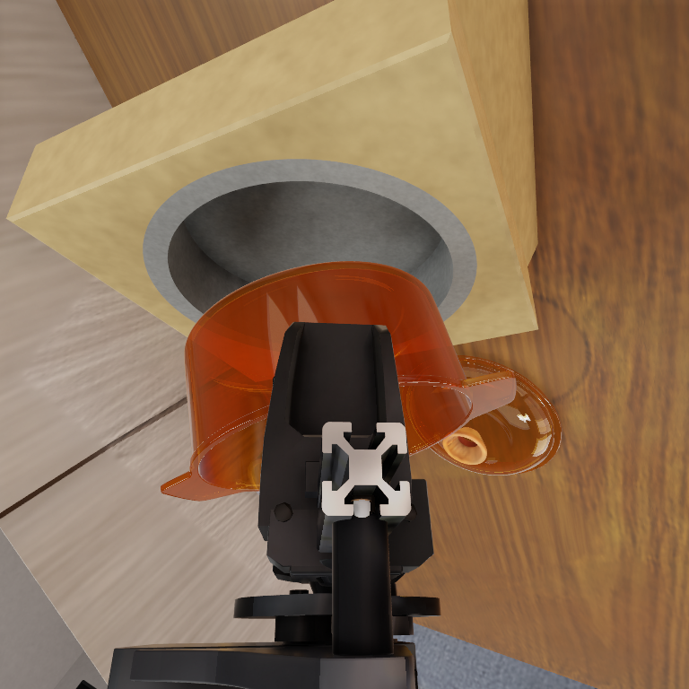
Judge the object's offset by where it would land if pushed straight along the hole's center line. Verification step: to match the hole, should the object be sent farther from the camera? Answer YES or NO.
NO

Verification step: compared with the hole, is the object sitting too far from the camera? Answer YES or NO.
YES

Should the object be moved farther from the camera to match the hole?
No

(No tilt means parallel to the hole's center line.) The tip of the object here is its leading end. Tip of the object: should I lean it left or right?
Right.

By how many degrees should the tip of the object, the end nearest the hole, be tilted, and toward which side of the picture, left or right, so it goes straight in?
15° to the right

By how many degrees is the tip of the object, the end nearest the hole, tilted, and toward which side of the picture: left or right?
15° to the left

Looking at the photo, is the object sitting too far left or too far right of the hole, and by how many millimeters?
Too far right, 0.7 mm
